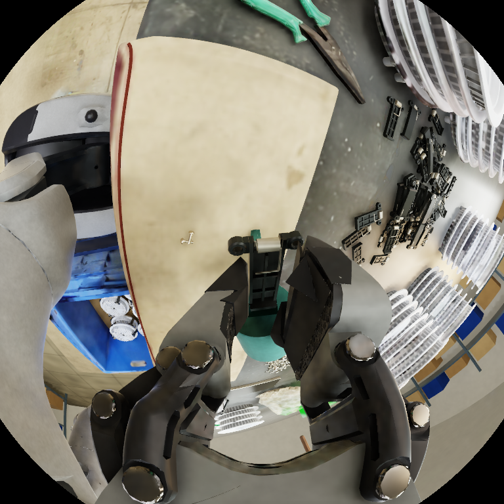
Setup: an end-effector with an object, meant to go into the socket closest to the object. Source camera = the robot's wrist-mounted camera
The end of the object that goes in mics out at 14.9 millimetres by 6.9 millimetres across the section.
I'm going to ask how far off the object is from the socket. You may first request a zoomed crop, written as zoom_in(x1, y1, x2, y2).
zoom_in(190, 220, 330, 360)
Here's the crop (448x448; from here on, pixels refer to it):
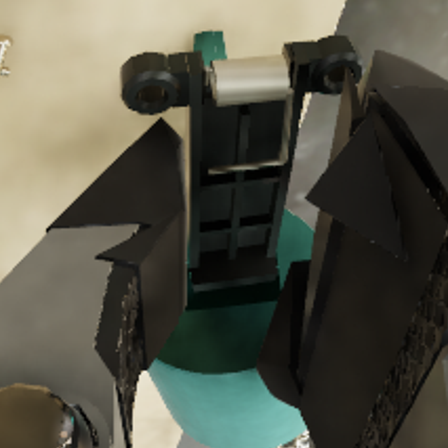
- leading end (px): (231, 269)
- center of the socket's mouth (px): (222, 278)
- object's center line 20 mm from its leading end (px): (237, 203)
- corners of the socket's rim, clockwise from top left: (167, 257), (275, 244), (282, 300), (166, 313)
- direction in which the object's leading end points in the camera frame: [-0.01, 0.70, 0.71]
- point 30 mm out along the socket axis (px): (194, 166)
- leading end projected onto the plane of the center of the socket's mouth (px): (233, 281)
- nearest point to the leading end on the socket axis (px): (219, 267)

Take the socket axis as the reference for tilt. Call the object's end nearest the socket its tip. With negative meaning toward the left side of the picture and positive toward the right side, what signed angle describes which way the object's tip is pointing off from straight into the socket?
-9.2°

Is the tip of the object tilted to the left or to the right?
The tip is tilted to the left.

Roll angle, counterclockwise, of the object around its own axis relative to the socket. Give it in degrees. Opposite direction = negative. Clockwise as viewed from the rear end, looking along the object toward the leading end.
7.4

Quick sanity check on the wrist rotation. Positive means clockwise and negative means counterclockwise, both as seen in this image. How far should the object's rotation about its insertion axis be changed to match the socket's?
7.4°

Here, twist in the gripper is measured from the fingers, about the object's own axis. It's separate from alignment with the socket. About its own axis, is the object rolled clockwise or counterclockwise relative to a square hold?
counterclockwise

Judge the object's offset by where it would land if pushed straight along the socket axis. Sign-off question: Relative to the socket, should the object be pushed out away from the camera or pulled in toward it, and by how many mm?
Out away from the camera, 1.1 mm

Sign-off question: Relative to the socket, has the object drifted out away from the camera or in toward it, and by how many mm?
In toward the camera, 1.1 mm

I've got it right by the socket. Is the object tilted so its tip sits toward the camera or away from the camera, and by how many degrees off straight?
Tip away from the camera, 6.3°

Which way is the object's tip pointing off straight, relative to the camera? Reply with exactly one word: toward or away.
away
